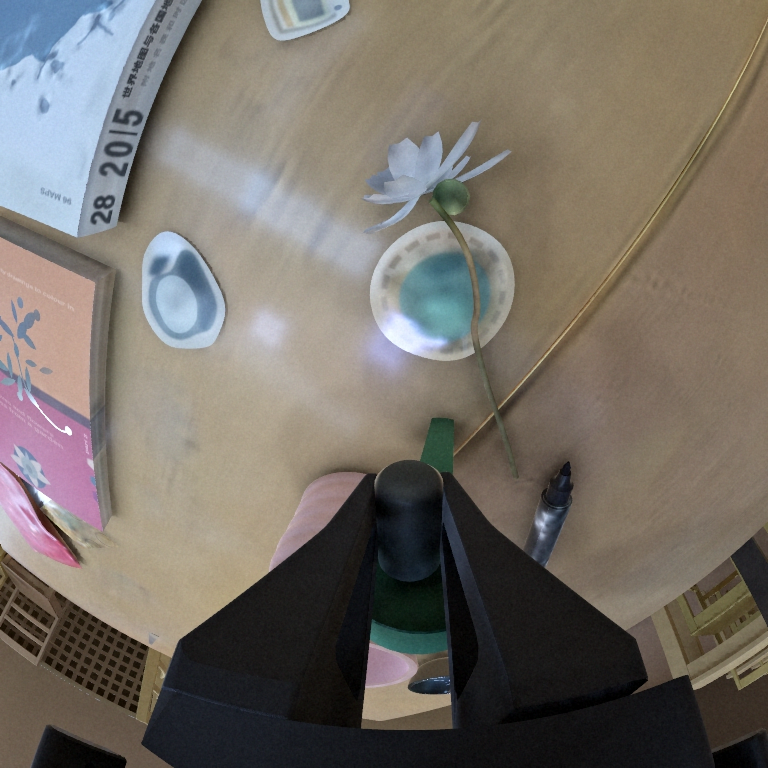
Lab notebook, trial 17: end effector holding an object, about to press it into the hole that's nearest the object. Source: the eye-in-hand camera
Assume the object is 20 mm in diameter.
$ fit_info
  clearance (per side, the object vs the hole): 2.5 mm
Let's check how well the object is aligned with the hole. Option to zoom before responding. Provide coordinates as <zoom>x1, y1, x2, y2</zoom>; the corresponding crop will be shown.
<zoom>290, 420, 520, 650</zoom>
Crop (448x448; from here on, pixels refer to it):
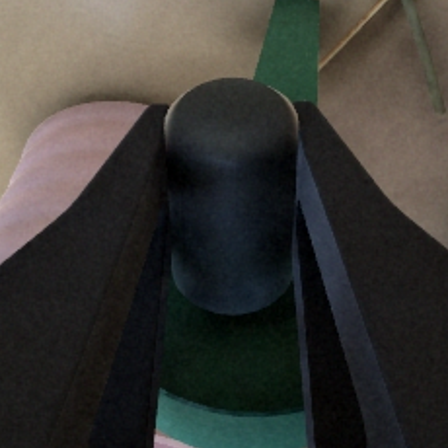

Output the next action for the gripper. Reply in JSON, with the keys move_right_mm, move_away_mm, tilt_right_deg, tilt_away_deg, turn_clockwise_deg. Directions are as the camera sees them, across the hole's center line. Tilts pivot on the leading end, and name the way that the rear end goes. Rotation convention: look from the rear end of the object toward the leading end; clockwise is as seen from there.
{"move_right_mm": 3.6, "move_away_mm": 3.5, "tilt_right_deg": 1, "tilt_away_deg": -1, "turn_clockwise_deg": 0}

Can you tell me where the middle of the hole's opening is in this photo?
(254, 264)

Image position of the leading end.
(233, 266)

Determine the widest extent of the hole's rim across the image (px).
145 px

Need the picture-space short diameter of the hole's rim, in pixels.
116 px

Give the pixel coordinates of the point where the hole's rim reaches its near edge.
(252, 326)

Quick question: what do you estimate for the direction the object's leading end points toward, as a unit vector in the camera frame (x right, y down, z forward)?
[0.05, 0.88, 0.46]

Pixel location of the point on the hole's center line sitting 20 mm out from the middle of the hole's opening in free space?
(259, 191)

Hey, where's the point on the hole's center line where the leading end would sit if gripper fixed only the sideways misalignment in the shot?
(255, 250)

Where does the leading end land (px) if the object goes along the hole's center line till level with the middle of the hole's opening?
(232, 280)

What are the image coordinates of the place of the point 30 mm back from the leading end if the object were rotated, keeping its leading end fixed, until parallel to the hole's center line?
(235, 143)

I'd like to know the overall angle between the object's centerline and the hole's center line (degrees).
2°
